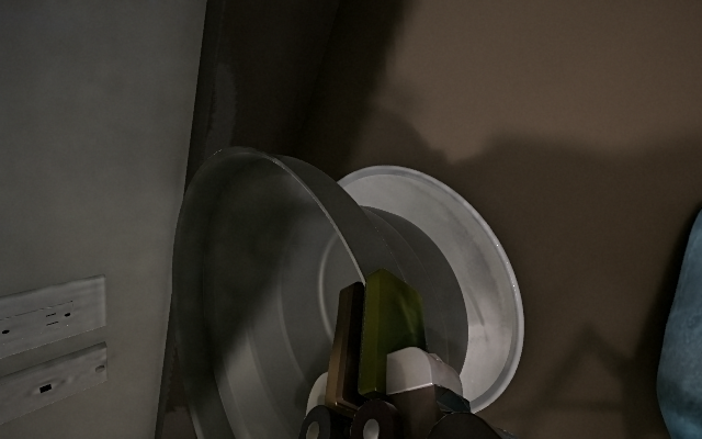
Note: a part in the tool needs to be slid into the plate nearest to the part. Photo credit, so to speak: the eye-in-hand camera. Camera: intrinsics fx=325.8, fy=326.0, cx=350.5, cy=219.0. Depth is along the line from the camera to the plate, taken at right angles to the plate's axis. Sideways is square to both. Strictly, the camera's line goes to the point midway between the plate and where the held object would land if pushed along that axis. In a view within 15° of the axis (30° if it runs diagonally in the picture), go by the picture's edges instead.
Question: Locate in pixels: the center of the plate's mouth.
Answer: (386, 293)
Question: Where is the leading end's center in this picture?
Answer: (381, 304)
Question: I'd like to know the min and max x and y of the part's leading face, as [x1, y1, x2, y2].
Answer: [322, 214, 467, 399]
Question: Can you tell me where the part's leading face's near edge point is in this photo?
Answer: (451, 267)
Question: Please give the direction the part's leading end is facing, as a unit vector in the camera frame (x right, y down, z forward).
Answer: [0.71, -0.07, 0.70]
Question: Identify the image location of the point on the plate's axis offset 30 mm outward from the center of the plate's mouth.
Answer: (362, 306)
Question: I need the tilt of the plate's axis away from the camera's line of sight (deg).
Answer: 43°
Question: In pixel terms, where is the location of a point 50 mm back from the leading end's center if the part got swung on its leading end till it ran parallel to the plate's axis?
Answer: (334, 329)
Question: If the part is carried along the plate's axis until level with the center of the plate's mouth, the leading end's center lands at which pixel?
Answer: (391, 298)
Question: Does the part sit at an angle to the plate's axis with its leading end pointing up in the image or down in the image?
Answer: Down
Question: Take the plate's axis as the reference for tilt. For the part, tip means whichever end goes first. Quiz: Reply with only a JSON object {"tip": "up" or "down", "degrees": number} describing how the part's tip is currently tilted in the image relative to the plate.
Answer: {"tip": "down", "degrees": 5}
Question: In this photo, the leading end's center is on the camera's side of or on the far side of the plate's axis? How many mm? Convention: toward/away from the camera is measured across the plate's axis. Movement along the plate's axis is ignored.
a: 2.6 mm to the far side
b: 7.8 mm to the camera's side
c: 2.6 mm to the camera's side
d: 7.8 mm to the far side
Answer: c
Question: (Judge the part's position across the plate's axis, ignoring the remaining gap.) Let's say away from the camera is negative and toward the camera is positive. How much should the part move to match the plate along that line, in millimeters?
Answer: -2.6 mm
